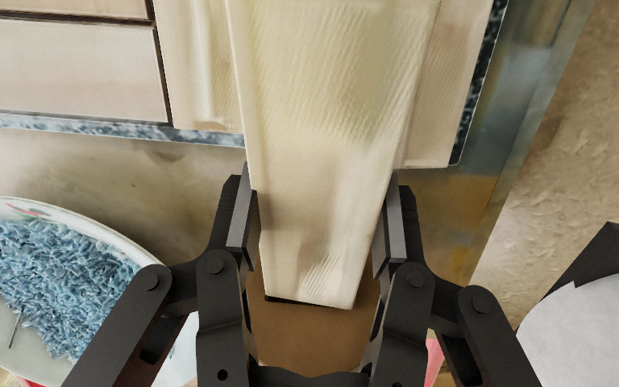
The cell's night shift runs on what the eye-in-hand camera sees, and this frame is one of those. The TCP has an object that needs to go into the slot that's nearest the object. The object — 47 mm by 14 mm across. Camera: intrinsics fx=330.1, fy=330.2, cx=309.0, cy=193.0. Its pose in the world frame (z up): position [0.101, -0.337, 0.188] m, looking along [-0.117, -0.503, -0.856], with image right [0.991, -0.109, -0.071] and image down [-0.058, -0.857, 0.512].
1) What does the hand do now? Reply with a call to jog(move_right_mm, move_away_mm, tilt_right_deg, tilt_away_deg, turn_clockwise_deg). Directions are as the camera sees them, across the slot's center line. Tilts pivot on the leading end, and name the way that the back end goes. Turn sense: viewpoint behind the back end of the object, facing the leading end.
jog(0.5, -0.3, 0, 0, -5)
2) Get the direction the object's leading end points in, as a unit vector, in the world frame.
[-0.16, -0.95, -0.27]
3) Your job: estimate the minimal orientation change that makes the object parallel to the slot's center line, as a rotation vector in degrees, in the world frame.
[0, 0, 0]
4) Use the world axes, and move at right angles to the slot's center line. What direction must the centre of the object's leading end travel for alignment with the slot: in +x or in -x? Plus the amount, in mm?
+x, 0.4 mm
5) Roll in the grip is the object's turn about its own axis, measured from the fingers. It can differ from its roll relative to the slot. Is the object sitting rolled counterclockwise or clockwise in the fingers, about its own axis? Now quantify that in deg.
Clockwise, 6 degrees
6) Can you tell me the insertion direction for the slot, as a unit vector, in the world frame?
[-0.16, -0.95, -0.27]
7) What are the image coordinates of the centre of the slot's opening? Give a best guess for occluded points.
(310, 291)
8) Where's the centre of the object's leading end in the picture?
(310, 290)
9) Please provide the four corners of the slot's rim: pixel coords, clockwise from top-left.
(268, 274), (355, 282), (355, 309), (263, 301)
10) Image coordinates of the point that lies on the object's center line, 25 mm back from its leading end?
(311, 266)
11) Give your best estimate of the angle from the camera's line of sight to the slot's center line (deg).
27 degrees
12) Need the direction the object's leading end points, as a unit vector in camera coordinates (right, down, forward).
[-0.03, 0.69, 0.73]
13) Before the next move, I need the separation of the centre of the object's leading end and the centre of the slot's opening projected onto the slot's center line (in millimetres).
0.2 mm
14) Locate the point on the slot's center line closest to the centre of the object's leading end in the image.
(310, 291)
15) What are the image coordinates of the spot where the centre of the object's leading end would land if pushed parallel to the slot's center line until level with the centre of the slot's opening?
(310, 291)
